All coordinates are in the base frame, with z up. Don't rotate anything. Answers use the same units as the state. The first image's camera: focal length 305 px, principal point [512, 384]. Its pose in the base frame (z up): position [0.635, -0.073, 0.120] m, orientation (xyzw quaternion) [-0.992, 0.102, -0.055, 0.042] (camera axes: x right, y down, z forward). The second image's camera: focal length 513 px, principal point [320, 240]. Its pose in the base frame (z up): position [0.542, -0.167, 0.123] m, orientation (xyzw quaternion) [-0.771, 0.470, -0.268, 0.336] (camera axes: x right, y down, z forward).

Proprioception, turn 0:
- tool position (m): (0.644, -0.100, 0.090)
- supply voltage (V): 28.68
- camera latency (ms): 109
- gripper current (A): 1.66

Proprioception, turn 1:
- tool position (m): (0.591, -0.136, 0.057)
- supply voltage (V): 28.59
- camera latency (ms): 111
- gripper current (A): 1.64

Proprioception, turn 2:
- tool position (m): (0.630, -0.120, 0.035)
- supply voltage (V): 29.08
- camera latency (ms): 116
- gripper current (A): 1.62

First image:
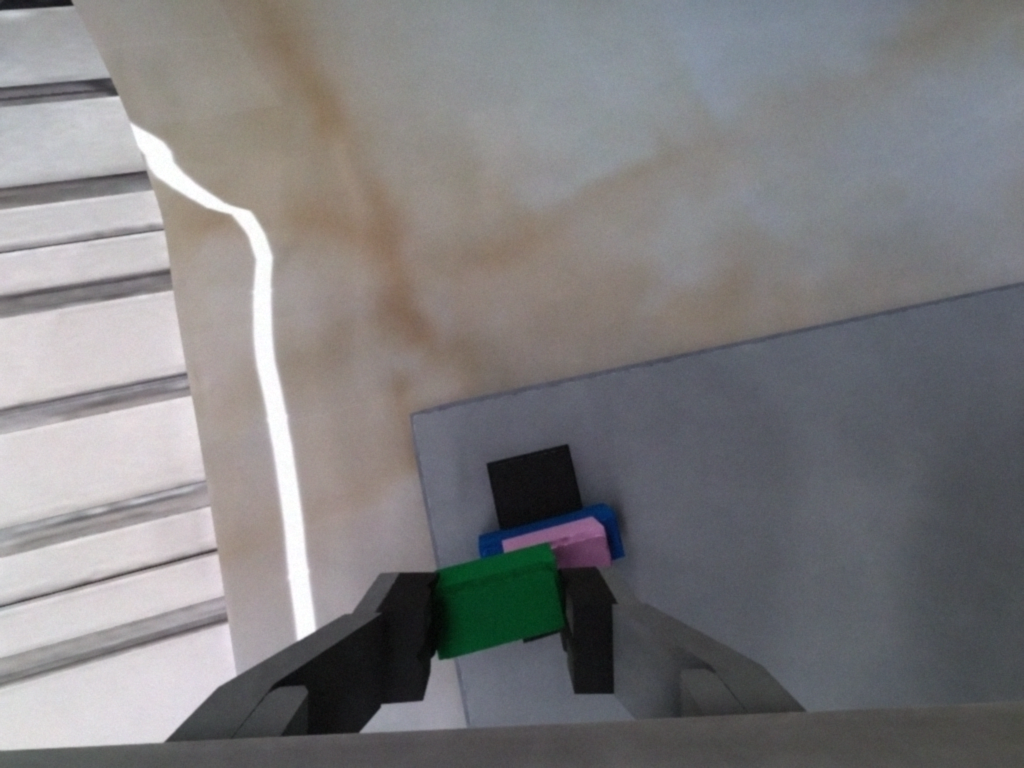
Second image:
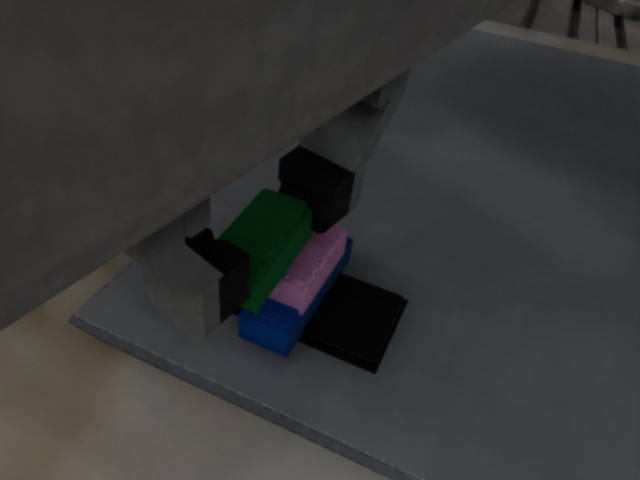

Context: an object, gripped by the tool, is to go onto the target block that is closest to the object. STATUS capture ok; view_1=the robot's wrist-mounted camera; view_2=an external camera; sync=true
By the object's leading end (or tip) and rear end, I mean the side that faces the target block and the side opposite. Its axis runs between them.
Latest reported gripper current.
1.62 A

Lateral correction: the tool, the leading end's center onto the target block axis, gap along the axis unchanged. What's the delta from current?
(0.019, -0.004, 0.000)

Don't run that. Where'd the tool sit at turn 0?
(0.644, -0.100, 0.090)

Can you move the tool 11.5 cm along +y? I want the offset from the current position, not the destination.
(0.000, 0.115, 0.000)
